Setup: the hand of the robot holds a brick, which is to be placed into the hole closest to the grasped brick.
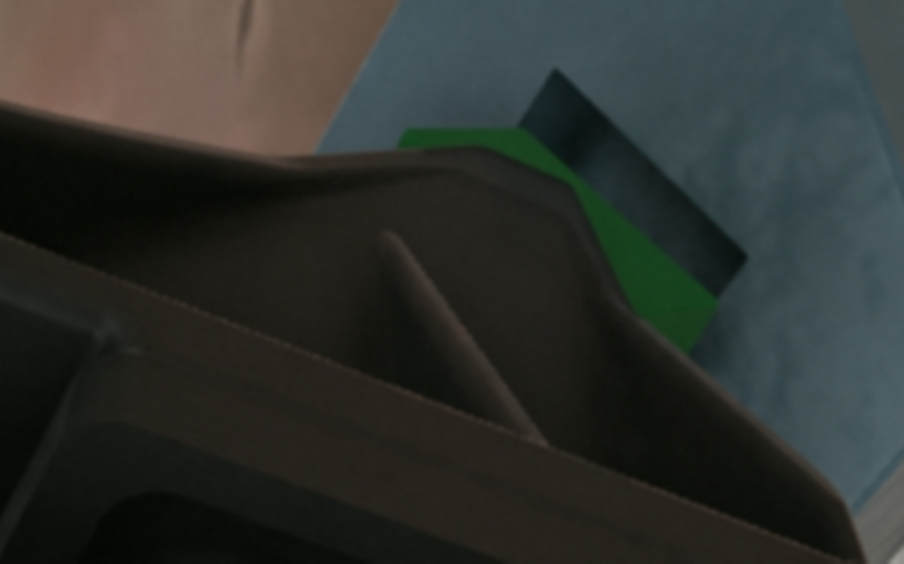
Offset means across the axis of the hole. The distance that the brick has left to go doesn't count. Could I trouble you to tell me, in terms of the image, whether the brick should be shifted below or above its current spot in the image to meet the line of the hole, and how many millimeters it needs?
Above, 6.2 mm
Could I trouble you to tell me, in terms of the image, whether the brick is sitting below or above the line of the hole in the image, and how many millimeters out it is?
Below, 6.2 mm
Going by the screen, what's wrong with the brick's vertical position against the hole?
It's low
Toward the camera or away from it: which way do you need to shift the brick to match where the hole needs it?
Away
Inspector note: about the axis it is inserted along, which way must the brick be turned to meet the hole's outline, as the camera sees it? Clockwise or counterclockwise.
clockwise
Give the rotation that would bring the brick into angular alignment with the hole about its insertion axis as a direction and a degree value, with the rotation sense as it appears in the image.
clockwise 5 deg
